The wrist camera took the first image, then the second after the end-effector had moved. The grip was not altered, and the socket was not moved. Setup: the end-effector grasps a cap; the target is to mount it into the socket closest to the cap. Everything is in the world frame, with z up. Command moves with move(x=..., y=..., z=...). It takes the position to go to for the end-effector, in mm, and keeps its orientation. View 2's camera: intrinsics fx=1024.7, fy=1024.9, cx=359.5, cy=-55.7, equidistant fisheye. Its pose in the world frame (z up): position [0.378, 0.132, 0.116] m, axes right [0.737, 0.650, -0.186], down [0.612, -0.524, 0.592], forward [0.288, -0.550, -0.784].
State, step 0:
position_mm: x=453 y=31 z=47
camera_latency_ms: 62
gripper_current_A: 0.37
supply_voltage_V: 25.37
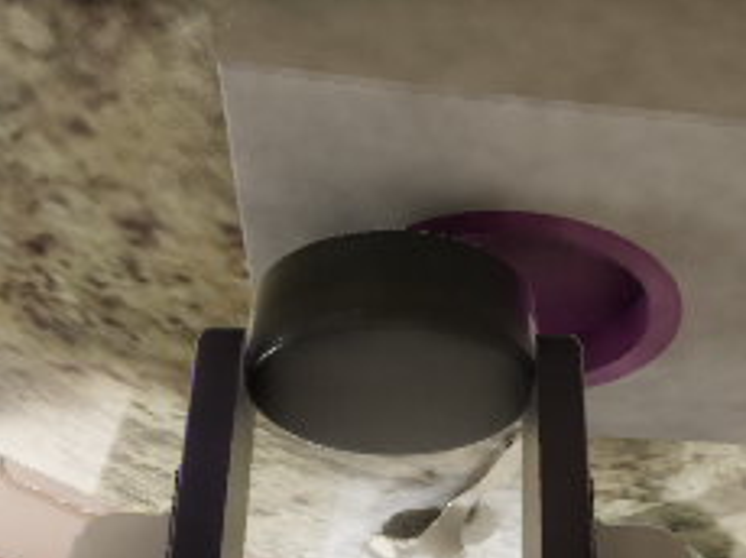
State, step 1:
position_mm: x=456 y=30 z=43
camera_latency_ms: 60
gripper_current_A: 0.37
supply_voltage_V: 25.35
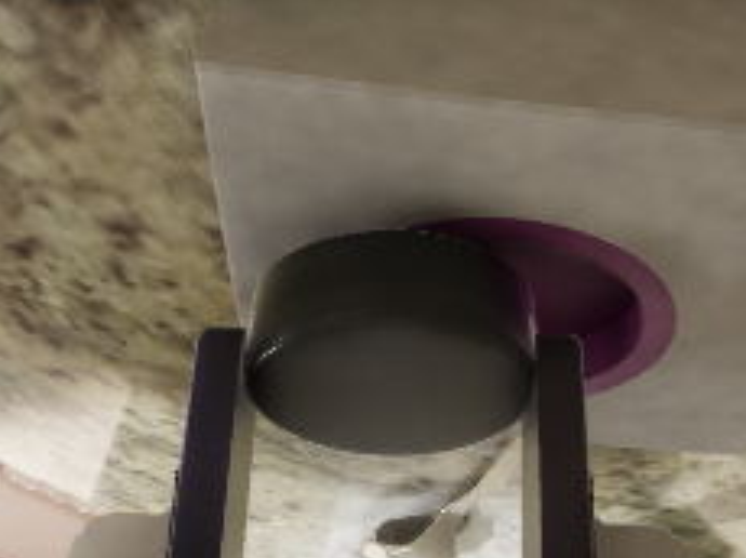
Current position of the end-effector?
x=456 y=30 z=43
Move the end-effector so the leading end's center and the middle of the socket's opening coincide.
move(x=472, y=36, z=39)
